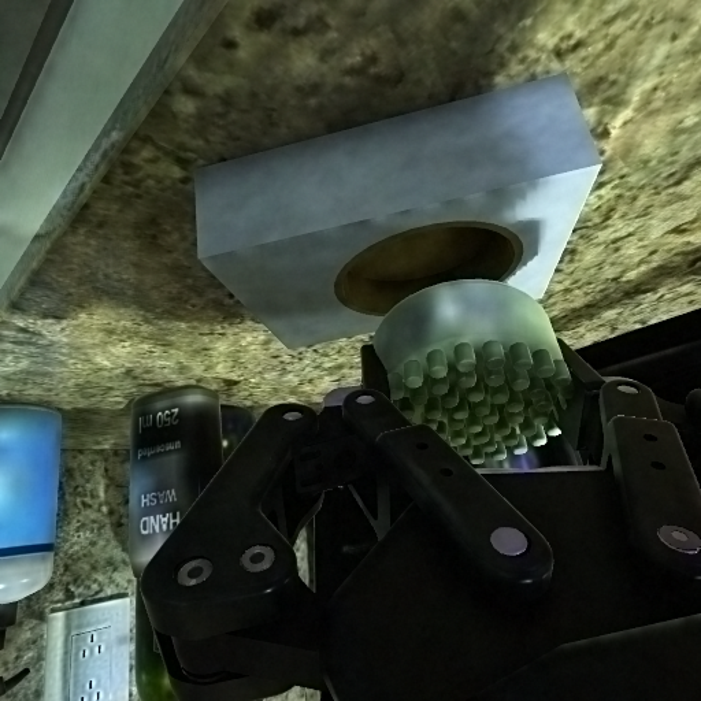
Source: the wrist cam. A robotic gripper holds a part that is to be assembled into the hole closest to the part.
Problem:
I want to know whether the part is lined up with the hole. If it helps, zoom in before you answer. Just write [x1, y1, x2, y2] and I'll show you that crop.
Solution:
[260, 180, 620, 540]
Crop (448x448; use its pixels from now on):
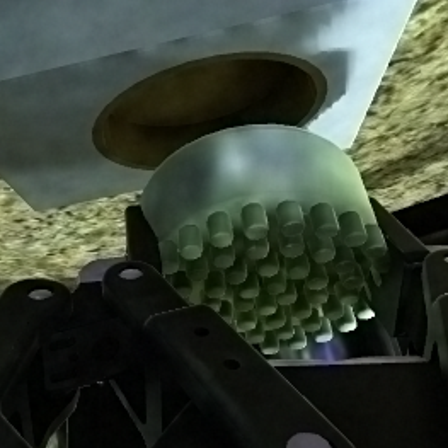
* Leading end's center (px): [244, 196]
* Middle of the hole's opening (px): [207, 121]
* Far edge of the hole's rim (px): [217, 161]
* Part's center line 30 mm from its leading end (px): [261, 286]
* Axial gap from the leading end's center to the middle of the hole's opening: 22.8 mm
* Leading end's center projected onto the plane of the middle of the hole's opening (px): [227, 125]

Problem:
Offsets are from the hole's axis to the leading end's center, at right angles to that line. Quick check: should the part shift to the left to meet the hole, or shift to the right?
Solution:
It should shift to the left.

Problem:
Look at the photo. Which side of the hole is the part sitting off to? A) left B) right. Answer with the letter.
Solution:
B

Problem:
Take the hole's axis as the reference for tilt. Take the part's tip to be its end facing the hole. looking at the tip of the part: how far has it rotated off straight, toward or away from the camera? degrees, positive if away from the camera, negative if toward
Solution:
+20°

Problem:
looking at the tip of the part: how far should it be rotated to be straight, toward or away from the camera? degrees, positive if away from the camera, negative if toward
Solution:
-20°

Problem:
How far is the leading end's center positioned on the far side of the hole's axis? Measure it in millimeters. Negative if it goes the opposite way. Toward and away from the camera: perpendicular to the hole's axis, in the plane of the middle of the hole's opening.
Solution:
5.8

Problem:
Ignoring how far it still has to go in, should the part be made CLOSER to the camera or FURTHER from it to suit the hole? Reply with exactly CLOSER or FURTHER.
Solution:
CLOSER

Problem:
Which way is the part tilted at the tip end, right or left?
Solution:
Right

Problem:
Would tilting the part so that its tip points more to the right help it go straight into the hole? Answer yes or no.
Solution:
no
